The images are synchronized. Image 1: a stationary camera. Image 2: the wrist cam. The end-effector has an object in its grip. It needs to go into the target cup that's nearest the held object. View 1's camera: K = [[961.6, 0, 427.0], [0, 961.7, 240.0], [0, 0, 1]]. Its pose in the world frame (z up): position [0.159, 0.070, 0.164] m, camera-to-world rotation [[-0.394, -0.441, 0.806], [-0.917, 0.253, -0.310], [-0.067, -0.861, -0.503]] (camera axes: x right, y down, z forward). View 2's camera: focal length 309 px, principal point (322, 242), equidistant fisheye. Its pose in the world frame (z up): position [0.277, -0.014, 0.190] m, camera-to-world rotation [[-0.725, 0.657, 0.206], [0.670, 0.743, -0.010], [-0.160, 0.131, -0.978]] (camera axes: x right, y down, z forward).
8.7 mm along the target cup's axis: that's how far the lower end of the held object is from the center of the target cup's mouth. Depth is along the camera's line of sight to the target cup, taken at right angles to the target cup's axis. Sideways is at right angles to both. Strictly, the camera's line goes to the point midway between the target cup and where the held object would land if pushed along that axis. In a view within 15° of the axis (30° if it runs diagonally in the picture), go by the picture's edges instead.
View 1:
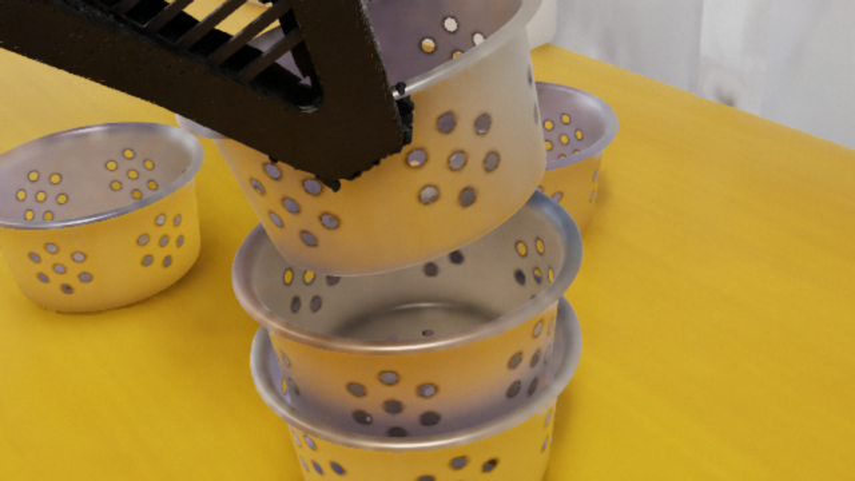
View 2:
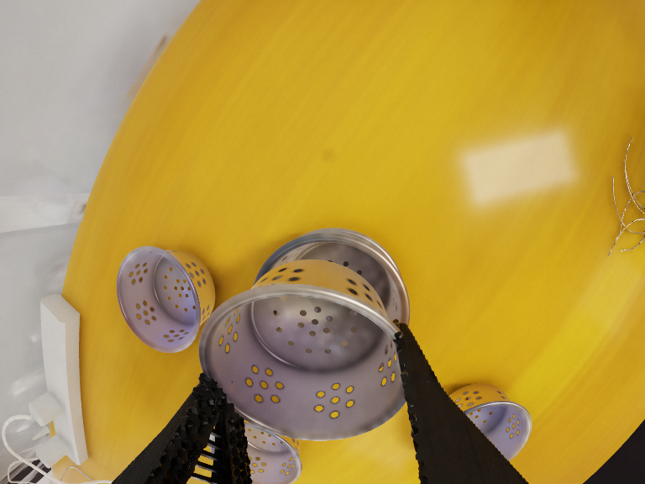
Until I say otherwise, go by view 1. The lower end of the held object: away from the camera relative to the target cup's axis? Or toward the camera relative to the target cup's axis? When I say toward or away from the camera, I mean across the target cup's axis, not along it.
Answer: Away
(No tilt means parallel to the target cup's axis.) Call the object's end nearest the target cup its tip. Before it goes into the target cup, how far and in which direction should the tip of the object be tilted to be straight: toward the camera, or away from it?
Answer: 2.0° away from the camera
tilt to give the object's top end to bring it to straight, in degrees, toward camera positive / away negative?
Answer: +2.0°
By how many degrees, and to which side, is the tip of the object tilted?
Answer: 13.5° to the right
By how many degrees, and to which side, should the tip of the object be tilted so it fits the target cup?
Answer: 13.5° to the left
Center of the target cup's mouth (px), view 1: (405, 244)
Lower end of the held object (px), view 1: (411, 199)
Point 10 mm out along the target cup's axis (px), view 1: (401, 202)
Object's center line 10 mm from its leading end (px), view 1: (396, 158)
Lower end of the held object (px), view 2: (315, 321)
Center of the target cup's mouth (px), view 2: (327, 315)
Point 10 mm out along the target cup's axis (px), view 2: (324, 324)
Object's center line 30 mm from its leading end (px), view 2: (305, 370)
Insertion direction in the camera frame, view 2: [0.16, -0.13, 0.98]
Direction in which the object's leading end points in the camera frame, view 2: [0.10, -0.35, 0.93]
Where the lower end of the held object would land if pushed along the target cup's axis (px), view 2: (318, 314)
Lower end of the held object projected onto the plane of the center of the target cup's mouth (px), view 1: (414, 235)
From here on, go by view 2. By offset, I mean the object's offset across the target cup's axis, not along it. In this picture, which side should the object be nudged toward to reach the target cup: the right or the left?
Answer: It should be nudged toward the right.
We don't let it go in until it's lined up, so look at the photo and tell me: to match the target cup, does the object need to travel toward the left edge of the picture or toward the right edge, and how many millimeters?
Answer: Toward the right edge, 4.0 mm
